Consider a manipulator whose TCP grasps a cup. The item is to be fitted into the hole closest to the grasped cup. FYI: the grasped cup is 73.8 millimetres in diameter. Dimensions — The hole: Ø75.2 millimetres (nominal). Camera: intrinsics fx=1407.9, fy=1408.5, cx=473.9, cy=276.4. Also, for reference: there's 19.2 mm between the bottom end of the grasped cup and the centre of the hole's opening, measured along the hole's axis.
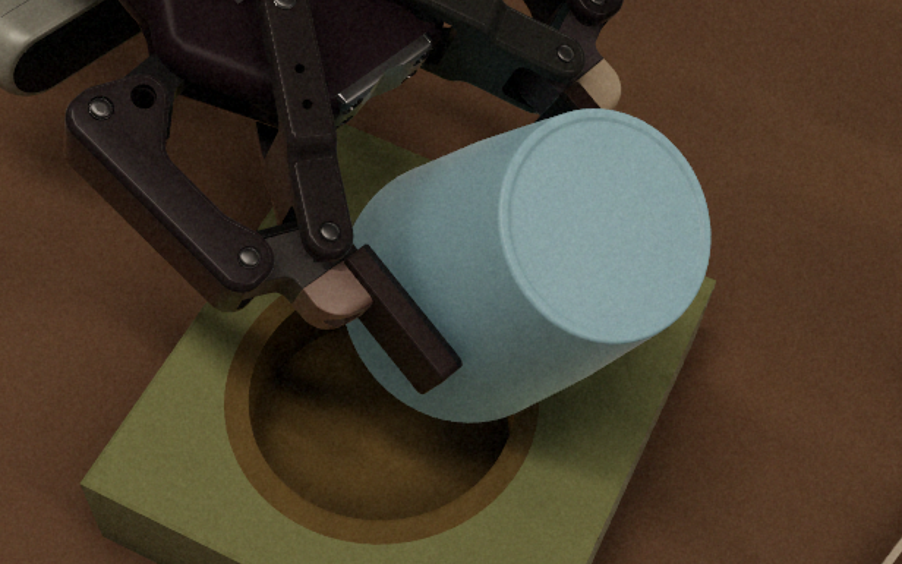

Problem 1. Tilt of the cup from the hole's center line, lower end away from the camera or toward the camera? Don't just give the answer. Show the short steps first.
Lower end at (465, 290)
50 mm back along its center line: (541, 254)
If it were straight, that would be at (476, 183)
The difference has a component of 54.1 px toward the camera
At about 3.34 px/mm, that's 54.1 / 3.34 = 16.2 mm
Its rear end leans asin(16.2 / 50) = 19° that way, so its lower end points away from the camera
=> away

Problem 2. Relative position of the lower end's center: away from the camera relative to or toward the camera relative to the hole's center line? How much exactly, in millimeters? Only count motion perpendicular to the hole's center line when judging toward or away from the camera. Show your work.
Lower end at (465, 290), hole at (382, 394)
Gap along the axis ≈ 19.2 mm
Pushed straight in, it lands at (462, 325)
Its miss has a component of 73.4 px away from the camera
Scale that way ≈ 3.09 px/mm
Offset = 73.4 / 3.09 = 23.8 mm
=> away, 23.8 mm

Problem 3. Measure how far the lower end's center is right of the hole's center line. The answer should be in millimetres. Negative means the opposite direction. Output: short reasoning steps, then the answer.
Lower end at (465, 290), hole at (382, 394)
Gap along the axis ≈ 19.2 mm
Pushed straight in, it lands at (462, 325)
Its miss has a component of 75.5 px right
Scale that way ≈ 3.53 px/mm
Offset = 75.5 / 3.53 = 21.4 mm
=> 21.4

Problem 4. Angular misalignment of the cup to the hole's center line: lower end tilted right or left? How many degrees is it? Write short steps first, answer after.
Lower end at (465, 290)
50 mm back along its center line: (541, 254)
If it were straight, that would be at (476, 183)
The difference has a component of 68.1 px right
At about 4.06 px/mm, that's 68.1 / 4.06 = 16.8 mm
Its rear end leans asin(16.8 / 50) = 20° that way, so its lower end points left
=> left, 20°
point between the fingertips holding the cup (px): (563, 312)
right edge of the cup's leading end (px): (585, 305)
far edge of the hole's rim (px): (391, 280)
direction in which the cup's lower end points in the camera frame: [-0.38, 0.18, 0.91]
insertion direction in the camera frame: [-0.06, 0.53, 0.84]
